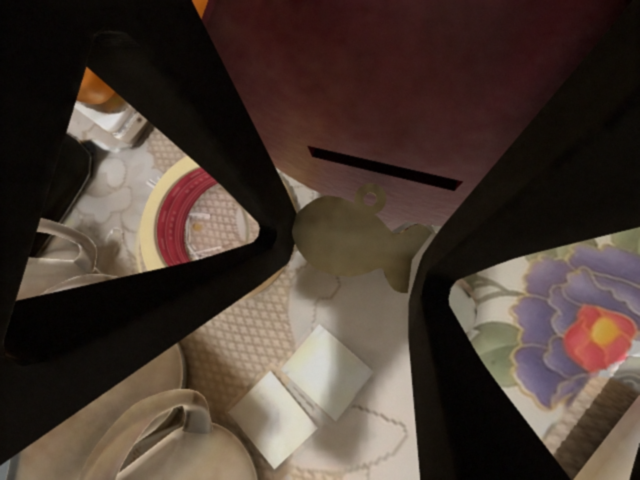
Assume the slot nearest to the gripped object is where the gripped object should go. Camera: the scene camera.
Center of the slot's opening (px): (378, 167)
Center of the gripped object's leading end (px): (374, 184)
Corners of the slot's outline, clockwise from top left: (306, 145), (463, 181), (454, 191), (312, 156)
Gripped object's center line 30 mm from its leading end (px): (345, 277)
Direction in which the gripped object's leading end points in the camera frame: [0.28, -0.95, -0.14]
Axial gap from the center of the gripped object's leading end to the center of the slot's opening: 5.4 mm
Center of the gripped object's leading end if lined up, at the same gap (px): (372, 184)
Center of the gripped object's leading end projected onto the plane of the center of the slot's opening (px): (380, 167)
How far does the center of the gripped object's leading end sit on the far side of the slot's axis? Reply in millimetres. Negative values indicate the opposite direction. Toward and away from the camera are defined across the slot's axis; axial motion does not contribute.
-0.3
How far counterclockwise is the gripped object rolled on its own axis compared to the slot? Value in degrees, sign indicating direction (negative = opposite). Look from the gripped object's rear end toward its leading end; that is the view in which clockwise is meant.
-8.7
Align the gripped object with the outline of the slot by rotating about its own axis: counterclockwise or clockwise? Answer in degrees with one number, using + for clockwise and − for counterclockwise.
-8.7
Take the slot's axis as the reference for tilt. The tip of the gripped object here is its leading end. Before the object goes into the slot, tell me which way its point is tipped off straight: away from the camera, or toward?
Toward
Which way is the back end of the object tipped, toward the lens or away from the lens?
Away from the lens
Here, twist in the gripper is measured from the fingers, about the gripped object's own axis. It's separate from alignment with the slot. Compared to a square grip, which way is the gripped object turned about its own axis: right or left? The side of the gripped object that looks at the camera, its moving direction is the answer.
Right
